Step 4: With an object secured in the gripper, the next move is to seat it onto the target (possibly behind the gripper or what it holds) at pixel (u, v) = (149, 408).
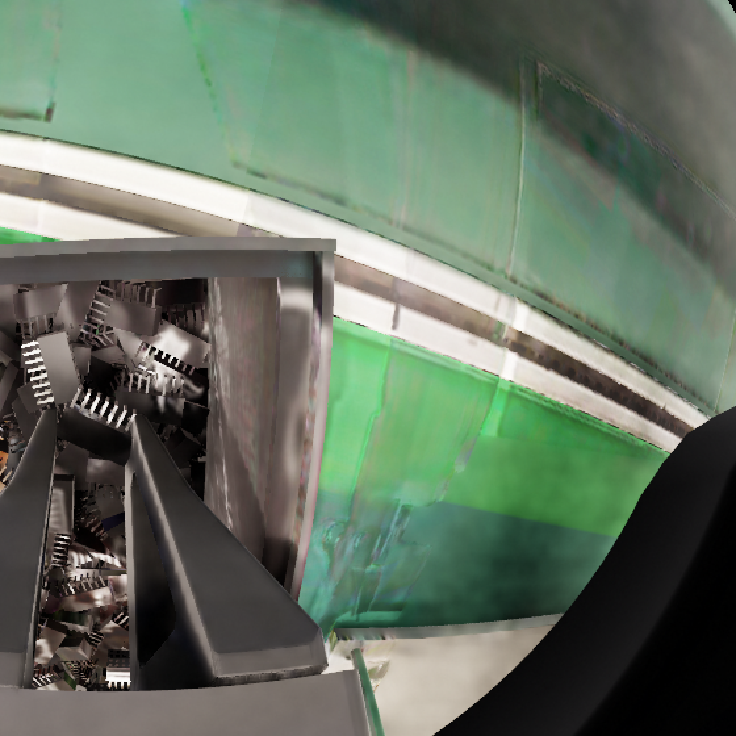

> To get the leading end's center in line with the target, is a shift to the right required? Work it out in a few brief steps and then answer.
Leading end at (101, 421), target at (149, 408)
Gap along the axis ≈ 19.3 mm
Pushed straight on, it lands at (105, 399)
Its miss has a component of 44.0 px to the left
Scale that way ≈ 3.34 px/mm
Offset = 44.0 / 3.34 = 13.2 mm
=> Yes

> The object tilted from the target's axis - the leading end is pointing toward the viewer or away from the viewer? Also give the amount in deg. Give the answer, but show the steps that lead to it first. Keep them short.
Leading end at (101, 421)
10 mm back along its center line: (98, 436)
If it were straight, that would be at (98, 435)
The difference has a component of 0.8 px away from the viewer
At about 3.79 px/mm, that's 0.8 / 3.79 = 0.2 mm
Its tail end leans asin(0.2 / 10) = 1° that way, so its leading end points toward the viewer
=> 1° toward

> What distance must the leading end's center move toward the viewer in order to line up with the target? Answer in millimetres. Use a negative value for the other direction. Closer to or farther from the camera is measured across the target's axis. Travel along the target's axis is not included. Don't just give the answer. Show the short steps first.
Leading end at (101, 421), target at (149, 408)
Gap along the axis ≈ 19.3 mm
Pushed straight on, it lands at (105, 399)
Its miss has a component of 6.1 px toward the viewer
Scale that way ≈ 3.18 px/mm
Offset = 6.1 / 3.18 = 1.9 mm
=> -1.9

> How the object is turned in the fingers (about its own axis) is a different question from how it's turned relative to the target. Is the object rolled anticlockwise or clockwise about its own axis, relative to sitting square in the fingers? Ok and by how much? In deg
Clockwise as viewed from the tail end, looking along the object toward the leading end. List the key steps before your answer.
Across its leading end, its midline runs from (65, 405) to (136, 437)
Square in the fingers, that would run from (62, 417) to (140, 425)
So it's rolled about 20° clockwise
=> 20° clockwise

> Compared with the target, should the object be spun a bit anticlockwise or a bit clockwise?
anticlockwise

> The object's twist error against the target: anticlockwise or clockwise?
The twist error is clockwise.

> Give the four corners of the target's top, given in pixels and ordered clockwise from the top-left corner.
(116, 390), (185, 398), (180, 425), (113, 417)

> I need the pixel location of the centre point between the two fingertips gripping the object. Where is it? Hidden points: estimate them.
(92, 426)

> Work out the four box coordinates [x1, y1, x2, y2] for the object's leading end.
[55, 384, 143, 457]

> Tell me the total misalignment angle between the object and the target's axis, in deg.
1
